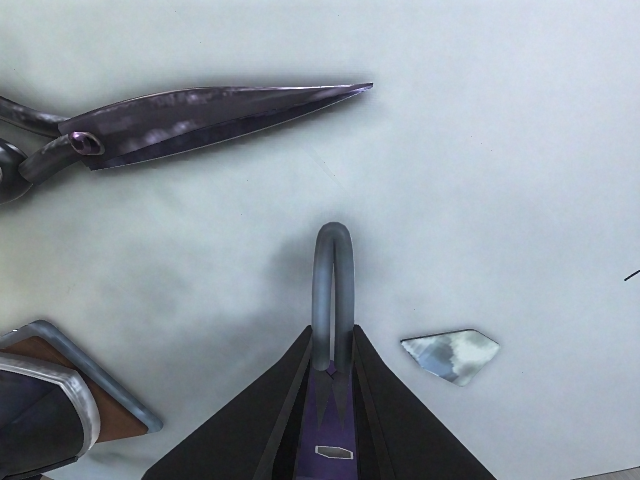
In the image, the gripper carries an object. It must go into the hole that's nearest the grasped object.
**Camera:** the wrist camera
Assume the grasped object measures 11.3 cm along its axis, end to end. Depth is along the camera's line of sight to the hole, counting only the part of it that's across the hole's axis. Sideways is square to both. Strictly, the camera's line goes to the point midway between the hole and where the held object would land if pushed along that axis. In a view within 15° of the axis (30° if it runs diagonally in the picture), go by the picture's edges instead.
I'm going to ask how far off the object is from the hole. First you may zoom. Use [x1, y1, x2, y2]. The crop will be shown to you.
[290, 320, 450, 480]
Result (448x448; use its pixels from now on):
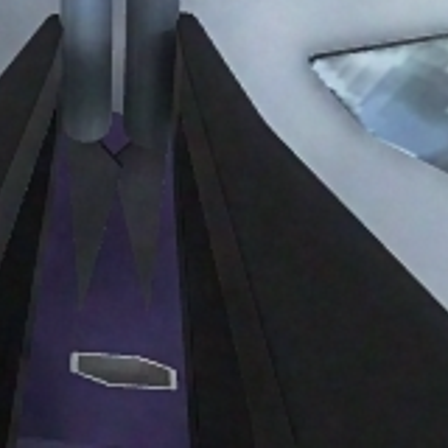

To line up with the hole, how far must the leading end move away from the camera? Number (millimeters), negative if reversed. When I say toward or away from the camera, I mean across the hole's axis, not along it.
-4

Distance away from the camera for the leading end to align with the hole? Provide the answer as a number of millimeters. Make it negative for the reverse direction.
-4

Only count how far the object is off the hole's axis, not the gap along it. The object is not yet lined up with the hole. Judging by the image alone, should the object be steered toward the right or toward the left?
Toward the right

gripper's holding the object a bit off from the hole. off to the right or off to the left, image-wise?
to the left

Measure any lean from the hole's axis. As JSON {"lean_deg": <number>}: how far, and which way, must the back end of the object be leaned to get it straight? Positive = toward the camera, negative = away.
{"lean_deg": 3}

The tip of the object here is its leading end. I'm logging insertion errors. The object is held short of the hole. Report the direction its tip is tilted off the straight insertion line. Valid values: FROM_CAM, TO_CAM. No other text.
TO_CAM

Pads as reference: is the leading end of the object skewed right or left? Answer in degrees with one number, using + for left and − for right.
-1

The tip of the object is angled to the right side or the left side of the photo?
It is angled to the right side.

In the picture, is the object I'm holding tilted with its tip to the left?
No
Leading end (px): (114, 313)
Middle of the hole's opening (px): (124, 370)
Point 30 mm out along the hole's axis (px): (173, 283)
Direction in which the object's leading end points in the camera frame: [0.00, 0.98, 0.21]
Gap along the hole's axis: 5 mm
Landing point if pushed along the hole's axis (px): (108, 325)
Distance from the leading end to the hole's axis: 7 mm
